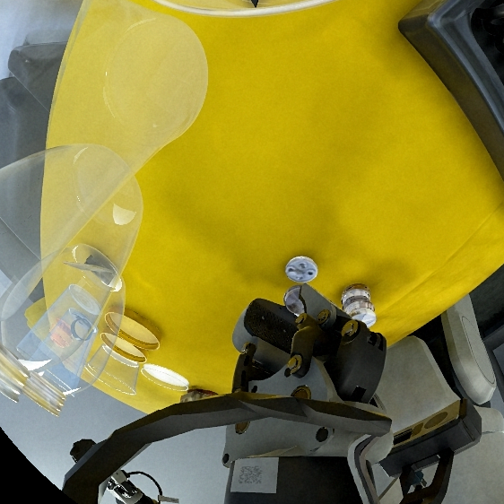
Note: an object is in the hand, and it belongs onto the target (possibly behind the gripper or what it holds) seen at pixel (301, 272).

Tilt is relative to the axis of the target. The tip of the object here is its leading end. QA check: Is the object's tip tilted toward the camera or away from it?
The tip is tilted 10° away from the camera.
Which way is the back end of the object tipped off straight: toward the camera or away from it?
The back end is tipped toward the camera.
